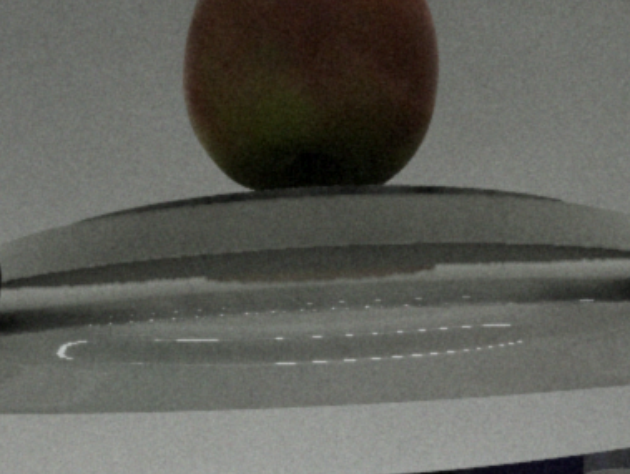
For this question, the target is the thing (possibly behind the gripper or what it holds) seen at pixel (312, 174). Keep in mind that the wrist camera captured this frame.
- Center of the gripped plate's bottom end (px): (316,256)
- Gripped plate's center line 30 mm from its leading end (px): (322,377)
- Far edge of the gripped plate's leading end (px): (318,297)
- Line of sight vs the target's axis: 64°
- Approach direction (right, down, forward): [-0.05, -0.96, 0.28]
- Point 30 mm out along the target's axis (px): (317,283)
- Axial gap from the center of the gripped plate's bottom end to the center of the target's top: 25.7 mm
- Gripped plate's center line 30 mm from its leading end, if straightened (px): (322,373)
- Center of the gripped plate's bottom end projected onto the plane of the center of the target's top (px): (312,161)
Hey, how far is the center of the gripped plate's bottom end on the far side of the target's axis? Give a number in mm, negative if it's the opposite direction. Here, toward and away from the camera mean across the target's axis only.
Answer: -7.4
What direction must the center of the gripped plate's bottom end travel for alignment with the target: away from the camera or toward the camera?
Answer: Away
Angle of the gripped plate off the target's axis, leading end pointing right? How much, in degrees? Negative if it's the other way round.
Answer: 0
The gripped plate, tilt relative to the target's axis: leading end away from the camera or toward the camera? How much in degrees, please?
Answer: Toward, 11°
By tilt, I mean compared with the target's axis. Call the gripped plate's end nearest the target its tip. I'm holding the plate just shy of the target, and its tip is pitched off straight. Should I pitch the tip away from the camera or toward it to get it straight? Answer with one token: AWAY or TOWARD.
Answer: AWAY
